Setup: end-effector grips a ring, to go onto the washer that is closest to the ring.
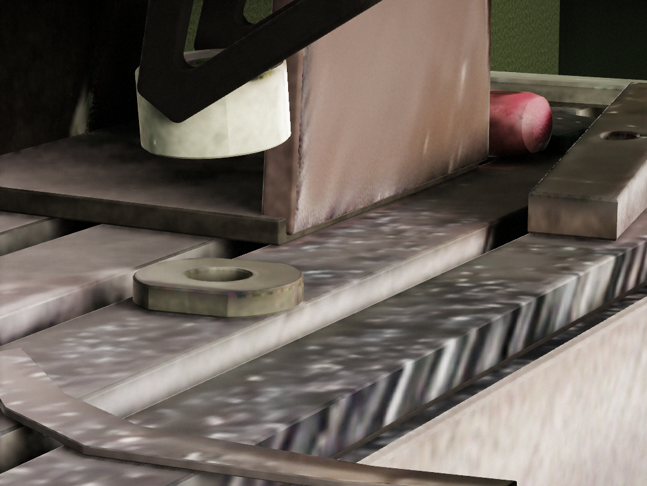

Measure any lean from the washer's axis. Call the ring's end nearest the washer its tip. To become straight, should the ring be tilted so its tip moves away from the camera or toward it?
It should be tilted so its tip moves toward the camera.
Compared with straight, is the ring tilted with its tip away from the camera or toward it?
It's tilted with its tip away from the camera.
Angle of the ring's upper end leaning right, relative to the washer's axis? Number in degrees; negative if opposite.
-4
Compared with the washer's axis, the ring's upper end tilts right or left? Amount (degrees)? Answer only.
left, 4 degrees
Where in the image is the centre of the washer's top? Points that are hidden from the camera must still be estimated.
[218, 274]
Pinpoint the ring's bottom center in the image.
[216, 140]
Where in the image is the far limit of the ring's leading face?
[215, 122]
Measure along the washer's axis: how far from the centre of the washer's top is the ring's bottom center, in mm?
37 mm
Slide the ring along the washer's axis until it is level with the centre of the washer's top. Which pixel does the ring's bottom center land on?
[216, 274]
